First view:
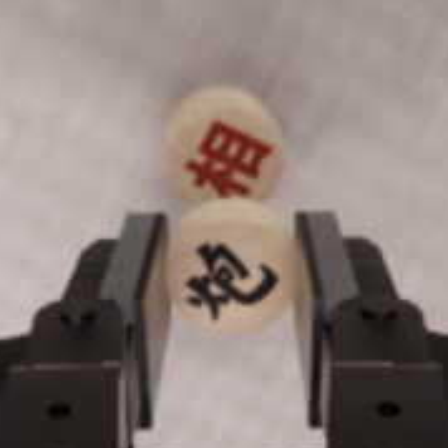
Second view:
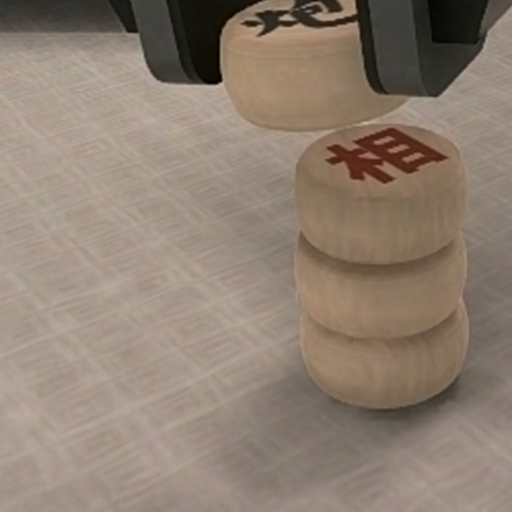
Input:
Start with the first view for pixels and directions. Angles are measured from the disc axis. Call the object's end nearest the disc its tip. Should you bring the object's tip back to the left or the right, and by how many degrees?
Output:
The left, 6°
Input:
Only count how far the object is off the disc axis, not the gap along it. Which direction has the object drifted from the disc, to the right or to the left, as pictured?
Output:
It has drifted to the left.
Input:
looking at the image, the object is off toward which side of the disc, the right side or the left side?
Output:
the left side
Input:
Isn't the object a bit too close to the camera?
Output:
No
